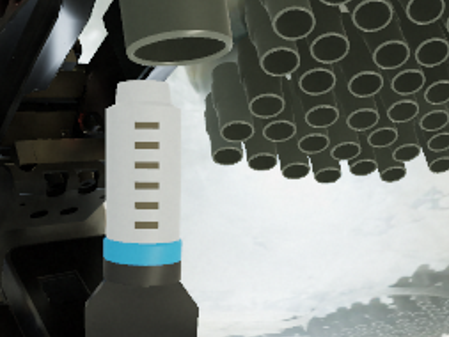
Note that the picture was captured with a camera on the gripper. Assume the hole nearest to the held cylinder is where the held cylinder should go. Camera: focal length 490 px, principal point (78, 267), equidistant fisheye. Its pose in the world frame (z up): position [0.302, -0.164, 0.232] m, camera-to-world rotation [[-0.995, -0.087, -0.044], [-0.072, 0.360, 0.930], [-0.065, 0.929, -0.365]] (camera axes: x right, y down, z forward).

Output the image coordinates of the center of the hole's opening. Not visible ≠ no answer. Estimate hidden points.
(180, 52)

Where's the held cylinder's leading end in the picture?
(143, 84)

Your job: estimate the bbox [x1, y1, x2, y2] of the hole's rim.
[133, 37, 227, 65]

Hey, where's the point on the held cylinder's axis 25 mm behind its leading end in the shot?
(143, 211)

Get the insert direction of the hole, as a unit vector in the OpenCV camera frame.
[-0.10, -0.99, -0.12]

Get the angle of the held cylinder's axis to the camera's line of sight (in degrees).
81

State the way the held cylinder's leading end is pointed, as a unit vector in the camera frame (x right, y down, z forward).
[-0.01, -0.98, -0.22]

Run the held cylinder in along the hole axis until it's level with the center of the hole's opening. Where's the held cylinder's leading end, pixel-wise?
(139, 56)

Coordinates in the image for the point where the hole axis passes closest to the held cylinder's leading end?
(183, 80)

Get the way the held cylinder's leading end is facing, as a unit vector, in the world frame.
[0.10, -0.55, -0.83]

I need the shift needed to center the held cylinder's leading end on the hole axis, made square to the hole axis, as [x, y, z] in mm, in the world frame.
[-7.6, -1.9, -0.6]

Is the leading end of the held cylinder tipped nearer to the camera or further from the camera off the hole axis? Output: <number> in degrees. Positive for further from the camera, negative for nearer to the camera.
-4

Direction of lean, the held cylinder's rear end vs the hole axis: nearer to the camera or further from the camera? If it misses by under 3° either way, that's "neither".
Further

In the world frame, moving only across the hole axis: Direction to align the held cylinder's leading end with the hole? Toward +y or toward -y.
-y

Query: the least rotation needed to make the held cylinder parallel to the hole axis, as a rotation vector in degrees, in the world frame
[5, -4, 3]

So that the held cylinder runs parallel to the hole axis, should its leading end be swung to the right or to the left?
Left
